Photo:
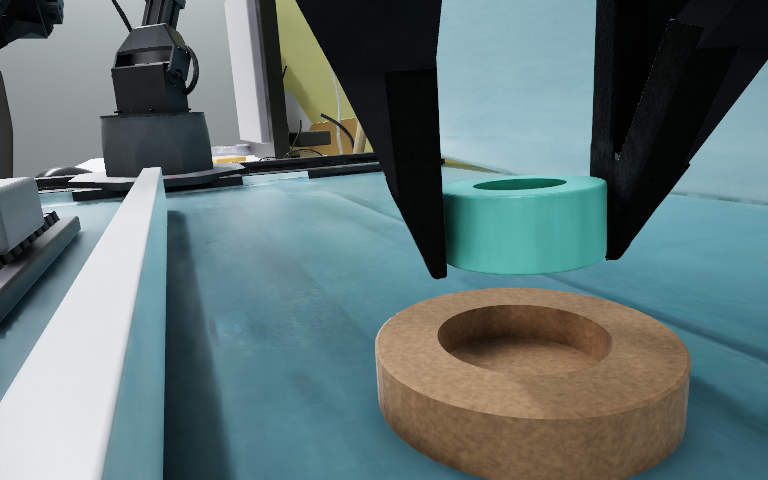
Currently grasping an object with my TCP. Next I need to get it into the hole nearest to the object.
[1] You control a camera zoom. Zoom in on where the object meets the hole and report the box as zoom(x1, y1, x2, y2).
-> zoom(400, 80, 700, 380)
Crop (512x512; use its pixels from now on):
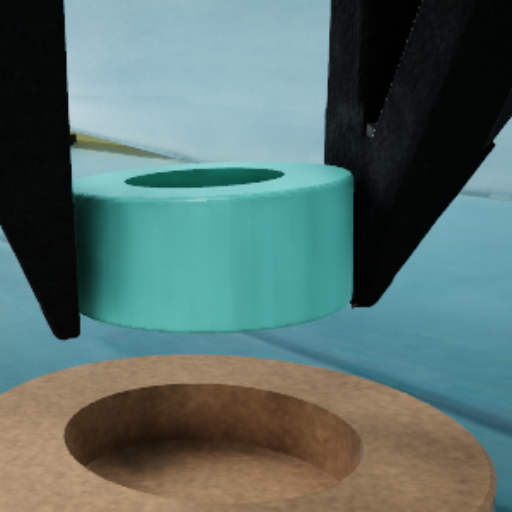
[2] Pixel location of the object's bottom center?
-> [205, 296]
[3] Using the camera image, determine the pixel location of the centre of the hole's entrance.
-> [207, 434]
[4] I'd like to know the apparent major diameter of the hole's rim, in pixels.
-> 300
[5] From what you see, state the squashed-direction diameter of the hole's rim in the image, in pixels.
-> 118
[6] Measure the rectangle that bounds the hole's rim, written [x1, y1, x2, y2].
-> [63, 383, 363, 503]
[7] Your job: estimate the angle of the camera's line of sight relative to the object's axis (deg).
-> 76
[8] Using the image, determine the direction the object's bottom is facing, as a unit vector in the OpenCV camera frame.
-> [0.08, 0.97, 0.21]
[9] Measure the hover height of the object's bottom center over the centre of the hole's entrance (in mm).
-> 22.5
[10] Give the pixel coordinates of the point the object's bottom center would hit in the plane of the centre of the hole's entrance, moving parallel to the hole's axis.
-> [205, 428]
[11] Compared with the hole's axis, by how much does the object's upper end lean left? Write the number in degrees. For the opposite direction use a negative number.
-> 1
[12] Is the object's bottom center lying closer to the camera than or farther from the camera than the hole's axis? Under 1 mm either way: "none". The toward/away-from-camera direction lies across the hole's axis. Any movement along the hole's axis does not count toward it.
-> farther
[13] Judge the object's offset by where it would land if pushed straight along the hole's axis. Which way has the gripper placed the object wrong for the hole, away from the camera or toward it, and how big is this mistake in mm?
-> Away from the camera, 2.3 mm.
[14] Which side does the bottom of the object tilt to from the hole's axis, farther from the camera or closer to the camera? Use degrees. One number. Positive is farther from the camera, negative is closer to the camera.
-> -1
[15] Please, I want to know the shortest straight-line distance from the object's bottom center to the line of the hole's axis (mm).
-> 2.3
